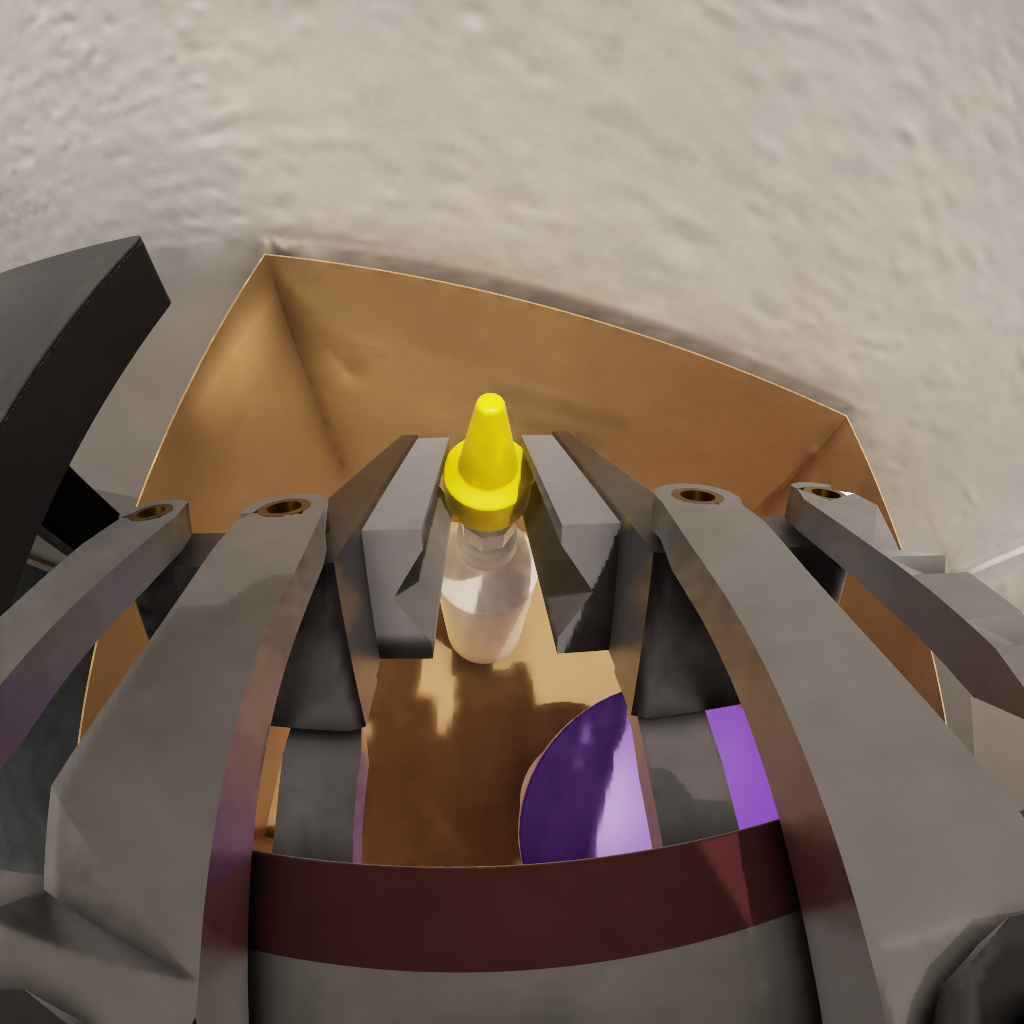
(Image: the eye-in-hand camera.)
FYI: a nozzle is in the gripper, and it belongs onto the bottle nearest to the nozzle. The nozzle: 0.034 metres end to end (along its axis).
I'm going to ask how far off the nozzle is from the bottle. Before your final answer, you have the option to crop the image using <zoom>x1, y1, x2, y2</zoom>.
<zoom>320, 400, 600, 680</zoom>
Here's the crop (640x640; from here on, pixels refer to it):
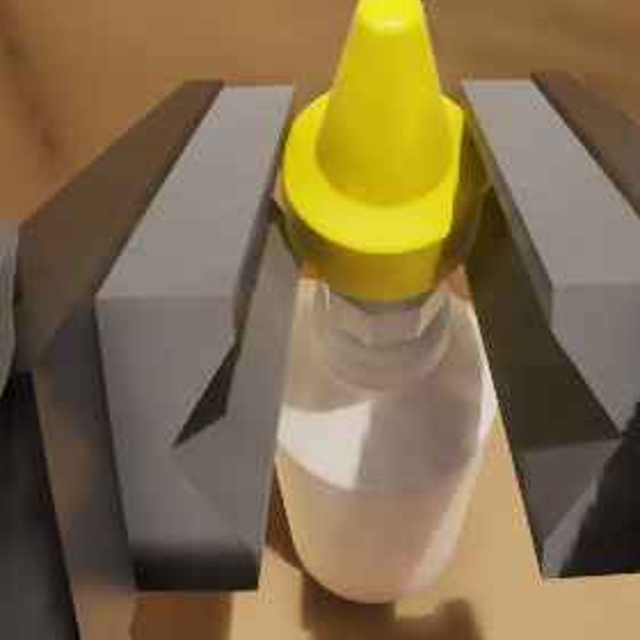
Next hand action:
Move the nozzle 4 mm farther from the camera. Then slide it straight on.
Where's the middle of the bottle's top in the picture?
(384, 259)
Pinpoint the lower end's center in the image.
(381, 217)
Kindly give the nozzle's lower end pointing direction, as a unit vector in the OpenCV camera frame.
[-0.06, 0.47, 0.88]
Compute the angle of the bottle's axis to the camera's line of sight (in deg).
28
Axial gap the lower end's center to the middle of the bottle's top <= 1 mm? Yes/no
no
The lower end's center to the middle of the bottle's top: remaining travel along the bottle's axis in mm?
17 mm
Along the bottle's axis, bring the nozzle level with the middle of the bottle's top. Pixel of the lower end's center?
(379, 292)
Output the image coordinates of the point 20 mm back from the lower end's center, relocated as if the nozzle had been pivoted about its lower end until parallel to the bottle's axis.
(385, 104)
